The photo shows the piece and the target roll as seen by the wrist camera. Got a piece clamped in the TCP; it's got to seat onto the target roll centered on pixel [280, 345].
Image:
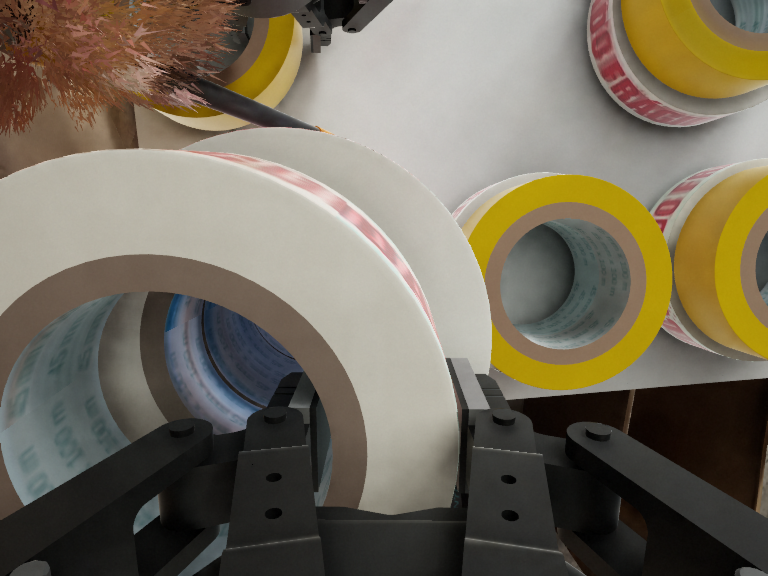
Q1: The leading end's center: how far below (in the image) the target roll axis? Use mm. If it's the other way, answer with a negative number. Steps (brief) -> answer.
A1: Leading end at [222, 377], target roll at [280, 345]
Gap along the axis ≈ 13.8 mm
Pushed straight on, it lands at [233, 366]
Its miss has a component of 21.4 px down in the image
Scale that way ≈ 2.85 px/mm
Offset = 21.4 / 2.85 = 7.5 mm
So: 7.5
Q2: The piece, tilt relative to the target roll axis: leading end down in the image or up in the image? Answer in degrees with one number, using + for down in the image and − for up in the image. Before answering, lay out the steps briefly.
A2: Leading end at [222, 377]
20 mm back along its center line: [200, 407]
If it were straight, that would be at [202, 397]
The difference has a component of 9.6 px down in the image
At about 3.47 px/mm, that's 9.6 / 3.47 = 2.8 mm
Its tail end leans asin(2.8 / 20) = 8° that way, so its leading end points up in the image
So: -8
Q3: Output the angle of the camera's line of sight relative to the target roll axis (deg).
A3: 15°
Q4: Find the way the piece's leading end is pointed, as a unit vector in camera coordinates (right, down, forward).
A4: [0.00, -0.24, 0.97]
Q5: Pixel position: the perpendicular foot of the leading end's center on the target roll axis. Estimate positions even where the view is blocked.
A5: [273, 354]
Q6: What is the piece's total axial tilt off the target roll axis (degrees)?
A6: 8°
